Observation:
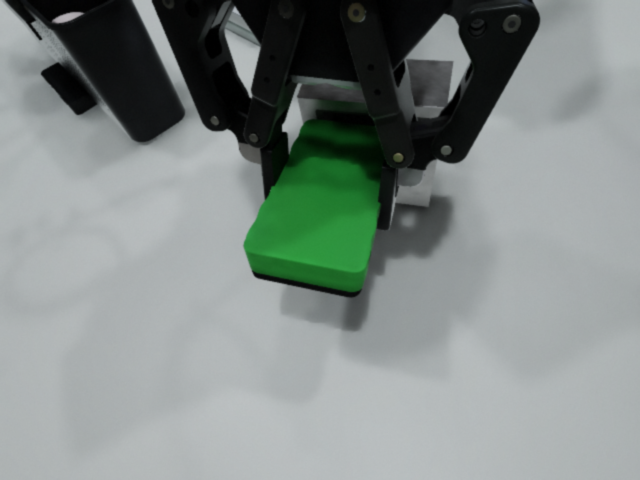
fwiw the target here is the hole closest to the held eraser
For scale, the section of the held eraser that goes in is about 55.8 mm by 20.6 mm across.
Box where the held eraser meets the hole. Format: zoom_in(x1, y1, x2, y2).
zoom_in(210, 40, 550, 380)
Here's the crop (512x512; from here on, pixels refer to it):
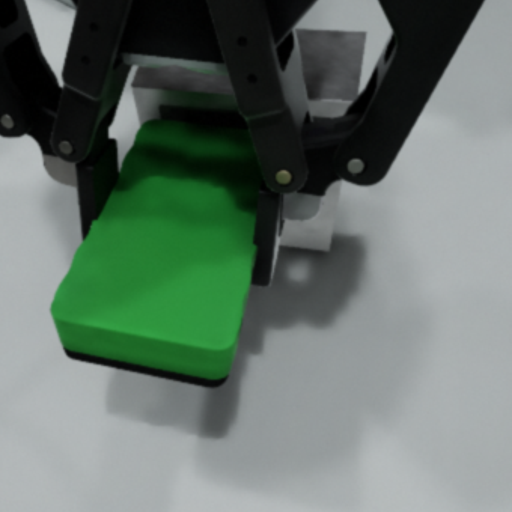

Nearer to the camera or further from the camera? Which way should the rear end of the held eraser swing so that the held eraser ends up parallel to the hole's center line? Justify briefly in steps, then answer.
If it were straight, the held eraser would be seen about 48° from end-on
It's seen about 38° from end-on
Its rear end leans 48 - 38 = 10° nearer to the camera, so its leading end points further from the camera
=> further

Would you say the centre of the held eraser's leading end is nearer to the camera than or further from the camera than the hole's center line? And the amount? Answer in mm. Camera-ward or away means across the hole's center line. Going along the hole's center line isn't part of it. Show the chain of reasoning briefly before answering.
Leading end at x=212, y=145, hole at x=243, y=135
Gap along the axis ≈ 3.2 mm
Pushed straight in, it lands at x=214, y=140
Its miss has a component of 11.2 px further from the camera
Scale that way ≈ 1.79 px/mm
Offset = 11.2 / 1.79 = 6.3 mm
=> further, 6.3 mm

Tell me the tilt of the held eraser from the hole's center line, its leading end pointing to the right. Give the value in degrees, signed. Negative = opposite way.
+3

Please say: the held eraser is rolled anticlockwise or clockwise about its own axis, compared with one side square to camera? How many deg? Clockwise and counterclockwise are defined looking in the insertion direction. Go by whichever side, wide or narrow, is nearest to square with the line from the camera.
anticlockwise, 16 deg

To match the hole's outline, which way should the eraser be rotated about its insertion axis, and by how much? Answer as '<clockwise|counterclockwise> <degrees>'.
counterclockwise 2
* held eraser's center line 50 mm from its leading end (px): x=181, y=231
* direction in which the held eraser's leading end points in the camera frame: [0.27, -0.75, 0.60]
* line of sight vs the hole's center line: 47 deg
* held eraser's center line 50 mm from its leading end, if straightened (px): x=184, y=249
